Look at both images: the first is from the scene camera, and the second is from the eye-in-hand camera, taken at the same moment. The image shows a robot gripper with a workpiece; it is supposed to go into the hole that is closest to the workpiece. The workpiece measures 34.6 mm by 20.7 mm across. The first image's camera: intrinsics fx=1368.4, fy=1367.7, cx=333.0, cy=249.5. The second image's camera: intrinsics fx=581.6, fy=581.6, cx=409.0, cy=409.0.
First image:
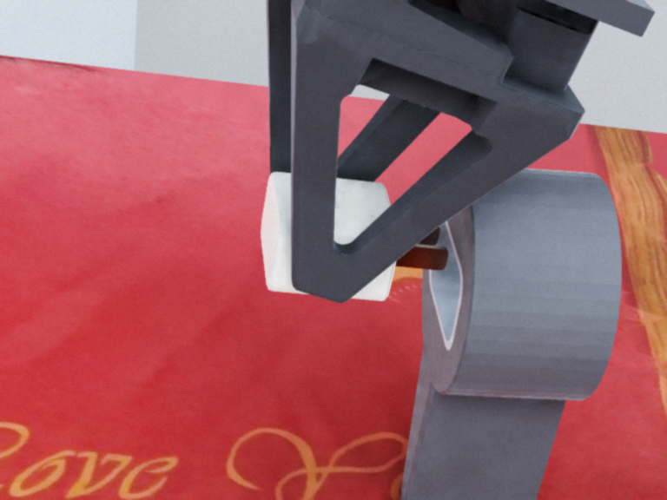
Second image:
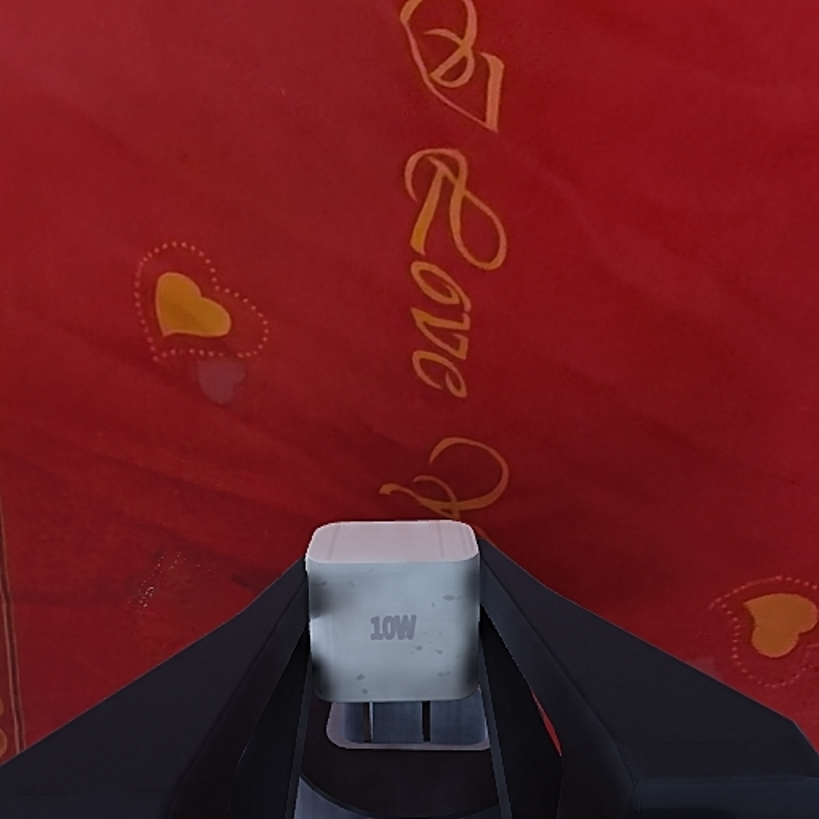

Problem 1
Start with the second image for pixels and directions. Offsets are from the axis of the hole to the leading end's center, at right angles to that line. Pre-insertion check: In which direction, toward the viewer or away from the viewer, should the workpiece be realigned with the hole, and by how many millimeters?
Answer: Away from the viewer, 12 mm
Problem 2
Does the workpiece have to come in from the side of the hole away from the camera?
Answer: No
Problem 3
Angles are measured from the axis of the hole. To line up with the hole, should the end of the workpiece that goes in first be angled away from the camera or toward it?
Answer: toward
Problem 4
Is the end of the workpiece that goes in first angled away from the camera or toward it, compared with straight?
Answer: away
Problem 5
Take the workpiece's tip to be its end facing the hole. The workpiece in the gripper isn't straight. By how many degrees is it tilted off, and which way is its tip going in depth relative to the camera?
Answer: 3°, tip away from the camera
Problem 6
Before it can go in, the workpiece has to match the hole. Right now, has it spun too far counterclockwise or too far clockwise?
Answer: counterclockwise
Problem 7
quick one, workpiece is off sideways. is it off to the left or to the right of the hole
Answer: to the left
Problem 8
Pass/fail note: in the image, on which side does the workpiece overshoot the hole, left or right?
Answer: Left
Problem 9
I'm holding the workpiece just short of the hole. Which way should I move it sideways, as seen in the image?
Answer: Right.
